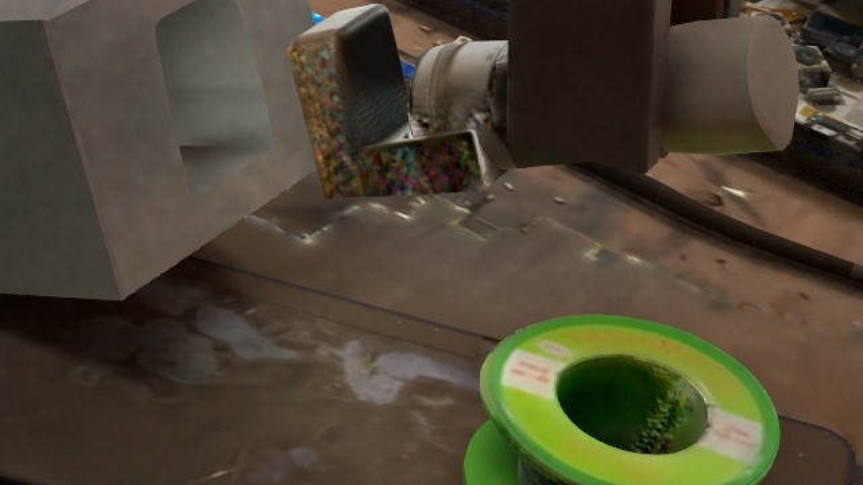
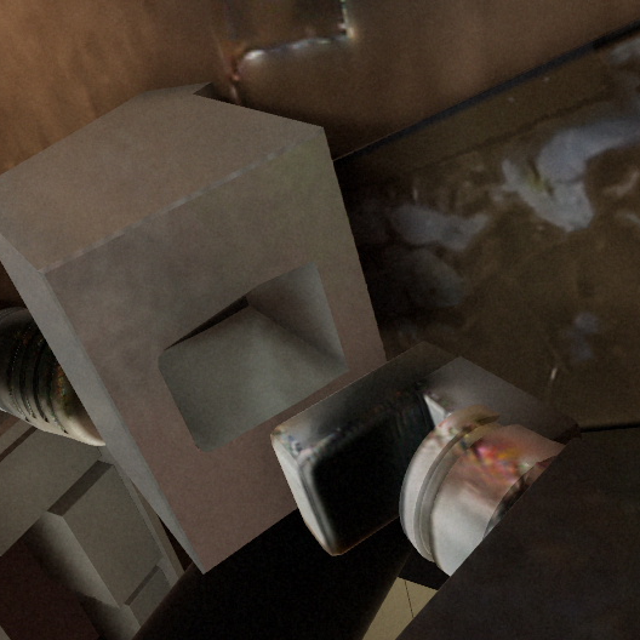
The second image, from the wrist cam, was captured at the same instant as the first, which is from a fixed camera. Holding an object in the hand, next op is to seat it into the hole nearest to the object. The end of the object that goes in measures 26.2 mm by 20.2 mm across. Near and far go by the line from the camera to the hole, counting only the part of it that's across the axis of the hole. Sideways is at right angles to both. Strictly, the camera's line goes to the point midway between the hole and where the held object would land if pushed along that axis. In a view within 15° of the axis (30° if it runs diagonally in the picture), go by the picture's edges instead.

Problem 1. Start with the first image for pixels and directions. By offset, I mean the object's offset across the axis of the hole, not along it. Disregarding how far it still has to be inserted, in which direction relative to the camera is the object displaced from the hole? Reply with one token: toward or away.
toward
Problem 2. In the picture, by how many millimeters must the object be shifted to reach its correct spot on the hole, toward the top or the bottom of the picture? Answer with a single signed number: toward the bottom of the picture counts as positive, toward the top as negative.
-3 mm
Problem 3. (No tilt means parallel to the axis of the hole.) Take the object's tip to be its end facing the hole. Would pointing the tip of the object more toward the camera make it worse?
Yes
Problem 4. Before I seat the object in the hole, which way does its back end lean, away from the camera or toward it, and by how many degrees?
Away from the camera, by 4 degrees.
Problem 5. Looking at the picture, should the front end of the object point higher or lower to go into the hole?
higher
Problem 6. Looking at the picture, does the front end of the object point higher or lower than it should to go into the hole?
lower
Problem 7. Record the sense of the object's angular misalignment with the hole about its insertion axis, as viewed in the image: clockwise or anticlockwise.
clockwise
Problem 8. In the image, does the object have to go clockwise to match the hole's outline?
No.
